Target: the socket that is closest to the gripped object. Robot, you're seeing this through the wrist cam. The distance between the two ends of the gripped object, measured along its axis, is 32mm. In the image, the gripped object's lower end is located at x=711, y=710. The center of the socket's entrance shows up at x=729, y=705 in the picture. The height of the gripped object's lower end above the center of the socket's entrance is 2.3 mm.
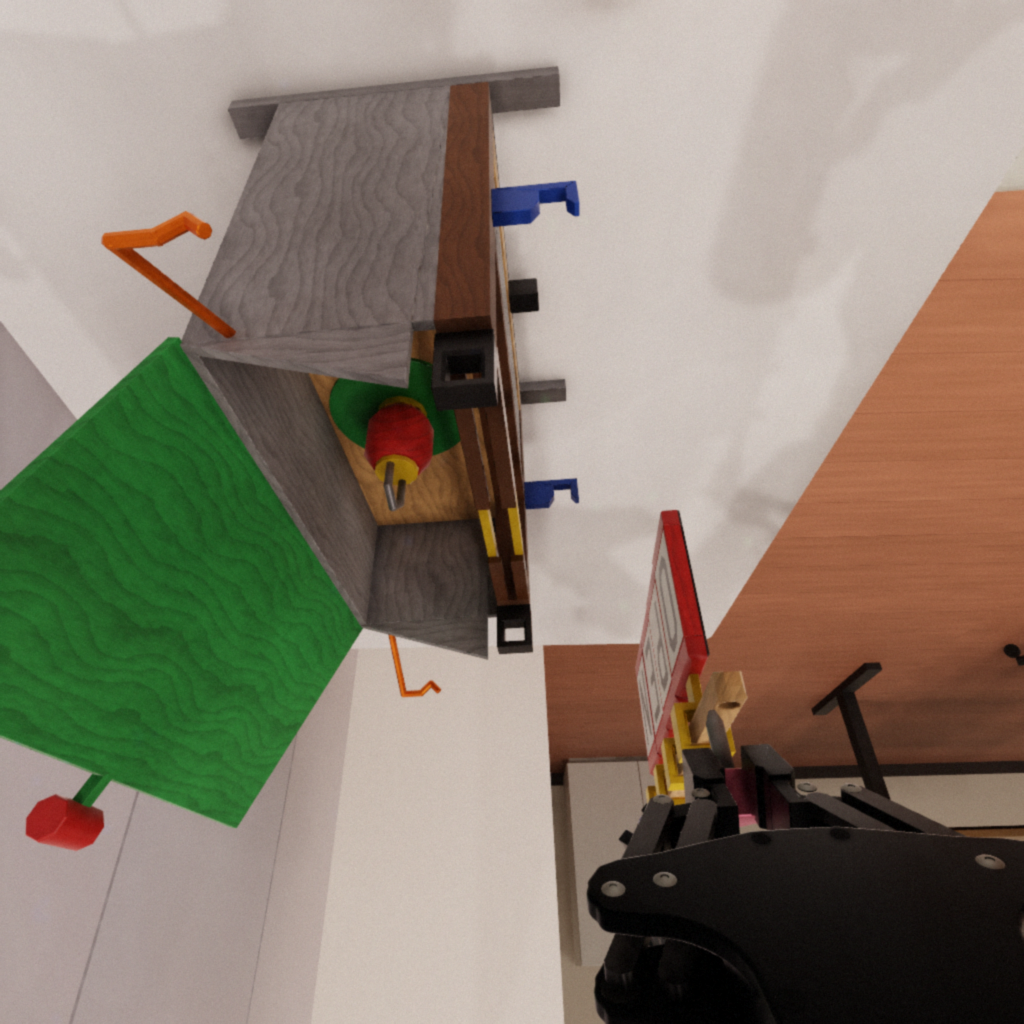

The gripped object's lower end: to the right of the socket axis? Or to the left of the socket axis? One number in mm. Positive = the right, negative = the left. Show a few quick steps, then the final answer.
Leading end at x=711, y=710, socket at x=729, y=705
Gap along the axis ≈ 2.3 mm
Pushed straight in, it lands at x=710, y=703
Its miss has a component of 18.4 px to the left
Scale that way ≈ 3.3 px/mm
Offset = 18.4 / 3.3 = 5.6 mm
Final answer: -5.6

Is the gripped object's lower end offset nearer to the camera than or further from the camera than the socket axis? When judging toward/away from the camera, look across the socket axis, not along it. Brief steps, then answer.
Leading end at x=711, y=710, socket at x=729, y=705
Gap along the axis ≈ 2.3 mm
Pushed straight in, it lands at x=710, y=703
Its miss has a component of 4.6 px nearer to the camera
Scale that way ≈ 1.0 px/mm
Offset = 4.6 / 1.0 = 4.6 mm
Final answer: nearer

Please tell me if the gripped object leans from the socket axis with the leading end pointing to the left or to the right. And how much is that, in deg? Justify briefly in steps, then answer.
Leading end at x=711, y=710
20 mm back along its center line: x=727, y=777
If it were straight, that would be at x=725, y=778
The difference has a component of 2.1 px to the right
At about 3.55 px/mm, that's 2.1 / 3.55 = 0.6 mm
Its tail end leans asin(0.6 / 20) = 2° that way, so its leading end points to the left
Final answer: left, 2°
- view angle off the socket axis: 73°
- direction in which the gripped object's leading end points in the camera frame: [-0.04, -0.78, 0.62]
